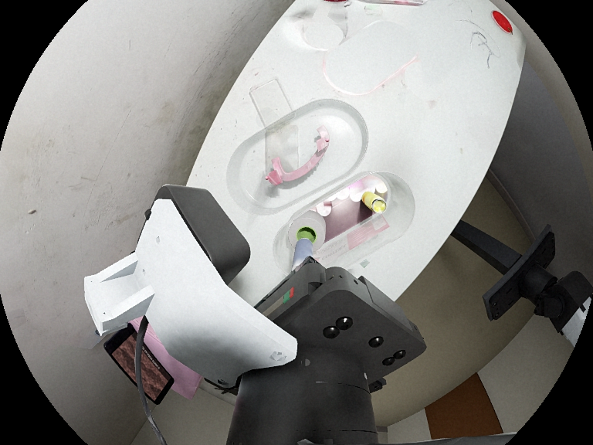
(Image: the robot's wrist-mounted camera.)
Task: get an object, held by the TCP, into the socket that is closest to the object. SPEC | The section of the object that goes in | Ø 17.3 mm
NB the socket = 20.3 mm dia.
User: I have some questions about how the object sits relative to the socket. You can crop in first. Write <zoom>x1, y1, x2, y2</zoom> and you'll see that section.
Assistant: <zoom>250, 200, 350, 300</zoom>
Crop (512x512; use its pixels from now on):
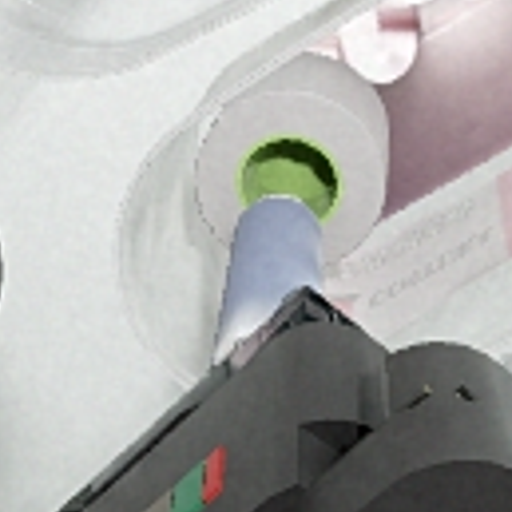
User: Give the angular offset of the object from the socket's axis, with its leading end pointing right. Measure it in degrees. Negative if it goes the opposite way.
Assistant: -4
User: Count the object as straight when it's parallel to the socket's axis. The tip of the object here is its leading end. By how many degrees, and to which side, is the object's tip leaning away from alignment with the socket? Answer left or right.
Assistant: 4 degrees, left
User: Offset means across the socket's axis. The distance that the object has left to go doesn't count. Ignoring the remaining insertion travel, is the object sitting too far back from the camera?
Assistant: Yes.
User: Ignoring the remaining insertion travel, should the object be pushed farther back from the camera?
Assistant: No.
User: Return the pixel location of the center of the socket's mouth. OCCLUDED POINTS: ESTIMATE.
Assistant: (289, 184)
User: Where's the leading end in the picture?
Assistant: (279, 226)
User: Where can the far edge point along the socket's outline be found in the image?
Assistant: (276, 227)
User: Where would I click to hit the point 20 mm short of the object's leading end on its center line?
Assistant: (274, 268)
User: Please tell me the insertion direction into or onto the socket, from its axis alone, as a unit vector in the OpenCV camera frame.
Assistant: [0.15, -0.28, 0.95]
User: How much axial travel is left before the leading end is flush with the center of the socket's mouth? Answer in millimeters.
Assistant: 14.8 mm
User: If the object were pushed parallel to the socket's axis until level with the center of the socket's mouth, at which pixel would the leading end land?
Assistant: (286, 199)
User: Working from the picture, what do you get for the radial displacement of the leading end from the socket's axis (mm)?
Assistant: 3.5
